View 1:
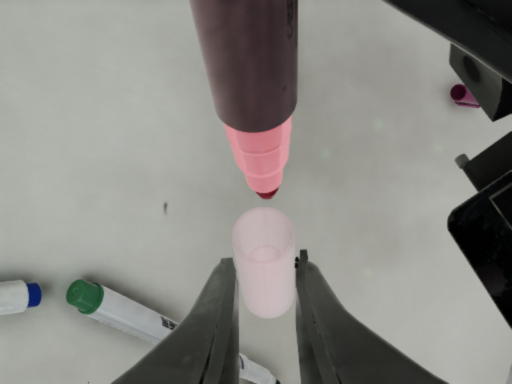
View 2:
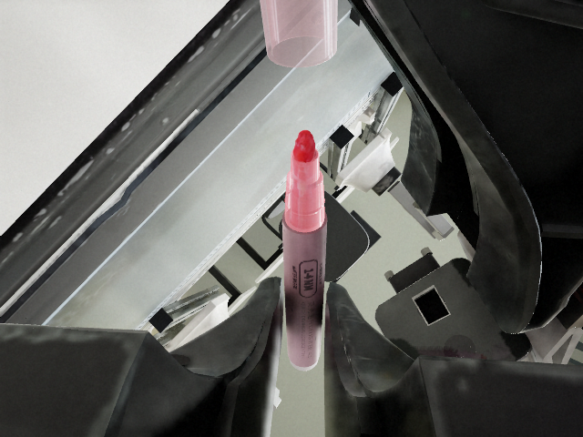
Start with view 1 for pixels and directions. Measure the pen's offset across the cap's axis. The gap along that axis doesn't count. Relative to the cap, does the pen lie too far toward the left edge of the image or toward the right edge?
It lies too far toward the right edge.
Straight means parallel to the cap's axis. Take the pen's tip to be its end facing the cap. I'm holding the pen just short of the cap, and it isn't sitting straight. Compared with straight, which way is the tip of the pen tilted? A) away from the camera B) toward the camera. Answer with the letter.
B
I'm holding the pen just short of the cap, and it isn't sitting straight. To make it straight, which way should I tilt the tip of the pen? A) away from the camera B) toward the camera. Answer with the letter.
A
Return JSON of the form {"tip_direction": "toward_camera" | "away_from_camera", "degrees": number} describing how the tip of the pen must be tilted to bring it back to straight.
{"tip_direction": "away_from_camera", "degrees": 3}
